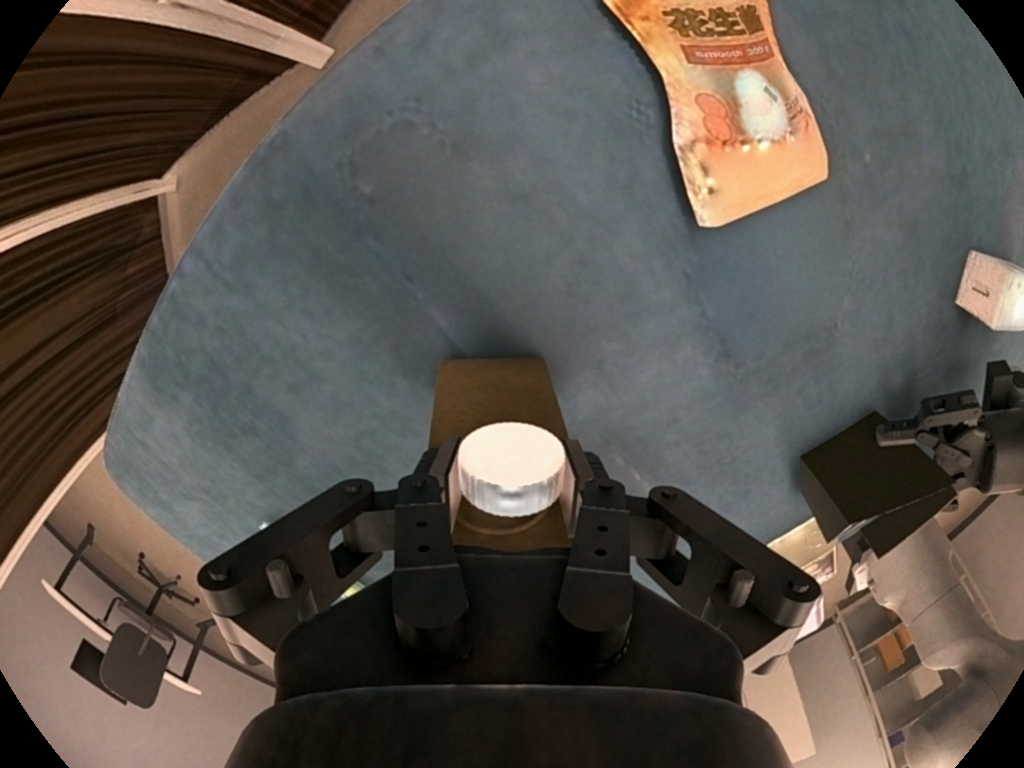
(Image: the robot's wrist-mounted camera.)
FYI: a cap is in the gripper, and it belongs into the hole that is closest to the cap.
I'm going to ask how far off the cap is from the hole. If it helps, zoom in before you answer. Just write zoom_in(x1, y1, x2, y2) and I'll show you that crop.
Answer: zoom_in(410, 360, 640, 590)
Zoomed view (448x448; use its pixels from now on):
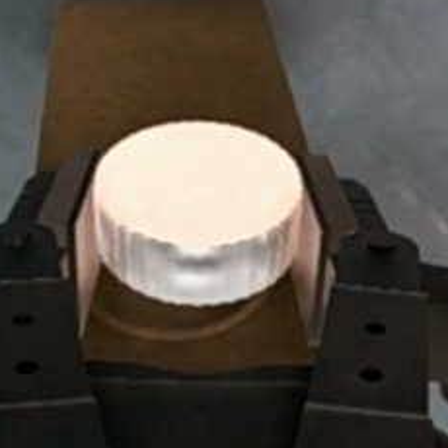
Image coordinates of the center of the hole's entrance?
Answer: (171, 255)
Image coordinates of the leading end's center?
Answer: (197, 233)
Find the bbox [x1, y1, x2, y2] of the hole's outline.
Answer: [77, 191, 267, 331]
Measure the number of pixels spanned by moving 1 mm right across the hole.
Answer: 4.8
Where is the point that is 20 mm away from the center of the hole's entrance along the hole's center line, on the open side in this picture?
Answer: (171, 185)
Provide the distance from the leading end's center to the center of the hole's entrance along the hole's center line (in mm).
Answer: 11.9 mm
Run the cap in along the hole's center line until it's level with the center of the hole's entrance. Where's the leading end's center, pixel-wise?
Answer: (196, 273)
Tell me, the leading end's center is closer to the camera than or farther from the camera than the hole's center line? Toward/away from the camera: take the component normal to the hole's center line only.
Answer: closer
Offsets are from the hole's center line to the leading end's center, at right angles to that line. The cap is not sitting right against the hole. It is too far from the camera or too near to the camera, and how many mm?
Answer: Too near to the camera, by 4.9 mm.
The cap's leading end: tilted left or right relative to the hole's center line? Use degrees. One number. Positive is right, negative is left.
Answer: -0.3
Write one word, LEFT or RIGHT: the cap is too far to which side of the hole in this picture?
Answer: RIGHT
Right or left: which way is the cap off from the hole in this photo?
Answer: It's off to the right.
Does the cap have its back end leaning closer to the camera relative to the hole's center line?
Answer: no
